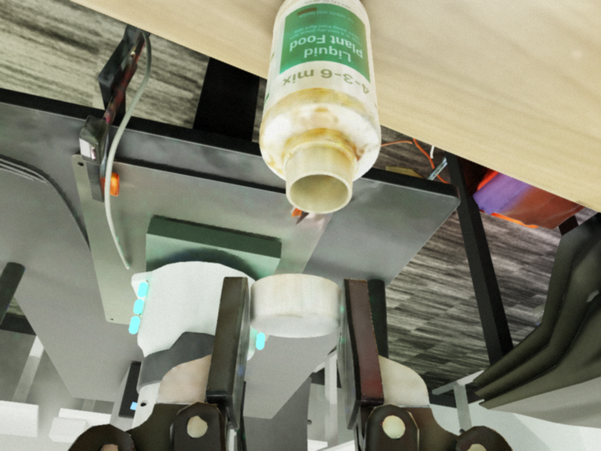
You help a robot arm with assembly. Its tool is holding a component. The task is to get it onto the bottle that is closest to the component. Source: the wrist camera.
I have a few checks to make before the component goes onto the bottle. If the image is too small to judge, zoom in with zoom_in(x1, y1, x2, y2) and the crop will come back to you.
zoom_in(170, 110, 430, 370)
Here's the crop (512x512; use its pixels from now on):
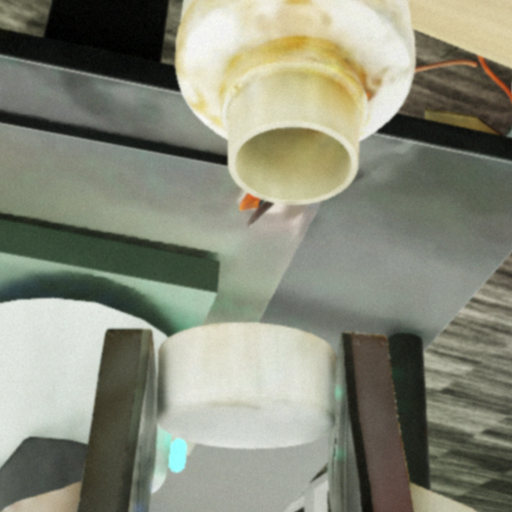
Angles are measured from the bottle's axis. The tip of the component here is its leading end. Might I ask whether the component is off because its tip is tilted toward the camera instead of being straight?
Yes
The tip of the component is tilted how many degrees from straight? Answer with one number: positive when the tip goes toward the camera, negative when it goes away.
+7.5°
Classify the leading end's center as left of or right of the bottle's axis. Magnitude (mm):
7 mm left
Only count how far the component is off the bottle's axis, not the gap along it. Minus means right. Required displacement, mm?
-7 mm
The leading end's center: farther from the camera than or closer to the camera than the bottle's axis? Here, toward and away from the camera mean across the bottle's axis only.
Farther
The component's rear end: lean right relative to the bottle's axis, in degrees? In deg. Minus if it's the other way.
+0.5
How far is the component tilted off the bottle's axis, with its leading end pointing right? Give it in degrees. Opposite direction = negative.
-0.5
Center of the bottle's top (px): (293, 166)
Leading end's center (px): (247, 354)
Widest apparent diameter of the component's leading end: 177 px
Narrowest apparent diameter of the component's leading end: 62 px
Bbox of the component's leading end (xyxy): [158, 320, 335, 382]
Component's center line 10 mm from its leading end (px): (245, 418)
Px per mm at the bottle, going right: 6.1
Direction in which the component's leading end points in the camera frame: [0.02, -0.88, 0.47]
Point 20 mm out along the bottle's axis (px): (292, 269)
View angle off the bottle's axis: 50.5°
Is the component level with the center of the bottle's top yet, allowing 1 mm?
No
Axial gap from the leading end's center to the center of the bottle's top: 29 mm
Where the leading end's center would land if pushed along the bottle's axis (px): (253, 200)
